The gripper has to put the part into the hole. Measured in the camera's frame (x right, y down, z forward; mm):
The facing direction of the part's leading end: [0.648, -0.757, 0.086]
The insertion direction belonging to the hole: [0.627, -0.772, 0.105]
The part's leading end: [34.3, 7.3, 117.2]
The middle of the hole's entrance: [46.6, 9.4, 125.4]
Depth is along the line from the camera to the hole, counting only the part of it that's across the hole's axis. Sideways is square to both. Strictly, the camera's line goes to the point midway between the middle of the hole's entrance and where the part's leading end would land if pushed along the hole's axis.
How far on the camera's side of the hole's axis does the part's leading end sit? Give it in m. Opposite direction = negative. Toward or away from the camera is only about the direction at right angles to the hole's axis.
0.0105
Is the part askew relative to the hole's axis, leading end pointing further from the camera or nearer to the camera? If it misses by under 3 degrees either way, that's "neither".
neither
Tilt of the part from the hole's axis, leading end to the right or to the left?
Right
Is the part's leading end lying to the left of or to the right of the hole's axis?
Left
